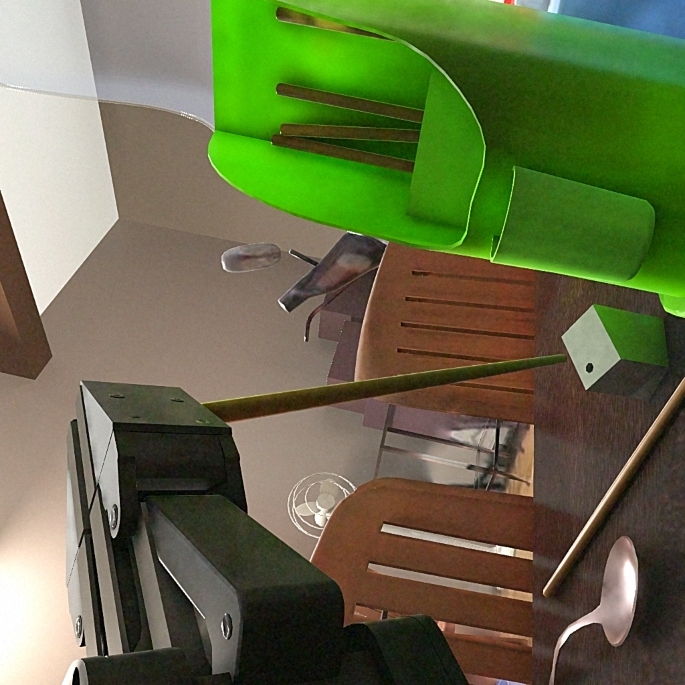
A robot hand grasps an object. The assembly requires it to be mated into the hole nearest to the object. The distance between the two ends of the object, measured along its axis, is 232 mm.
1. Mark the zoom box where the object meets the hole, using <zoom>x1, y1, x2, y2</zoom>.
<zoom>510, 290, 660, 440</zoom>
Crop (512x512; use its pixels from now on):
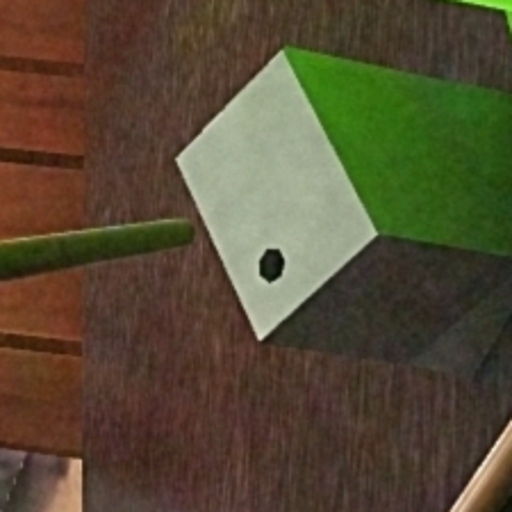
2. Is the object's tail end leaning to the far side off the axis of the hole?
no
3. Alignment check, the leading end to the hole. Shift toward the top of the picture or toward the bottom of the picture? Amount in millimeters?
down, 2.6 mm
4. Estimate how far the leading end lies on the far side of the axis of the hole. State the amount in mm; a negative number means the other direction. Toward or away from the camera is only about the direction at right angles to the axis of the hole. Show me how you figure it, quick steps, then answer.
Leading end at (181, 232), hole at (271, 265)
Gap along the axis ≈ 24.3 mm
Pushed straight in, it lands at (304, 253)
Its miss has a component of 30.4 px to the near side
Scale that way ≈ 4.79 px/mm
Offset = 30.4 / 4.79 = 6.3 mm
Final answer: -6.3
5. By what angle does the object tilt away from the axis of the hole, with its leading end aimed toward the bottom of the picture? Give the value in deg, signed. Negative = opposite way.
-9
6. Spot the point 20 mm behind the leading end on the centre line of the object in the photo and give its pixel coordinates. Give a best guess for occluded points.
(114, 243)
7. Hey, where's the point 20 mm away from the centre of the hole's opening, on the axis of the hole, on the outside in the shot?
(171, 248)
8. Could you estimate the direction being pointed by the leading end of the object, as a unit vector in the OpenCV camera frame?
[0.71, -0.06, 0.70]
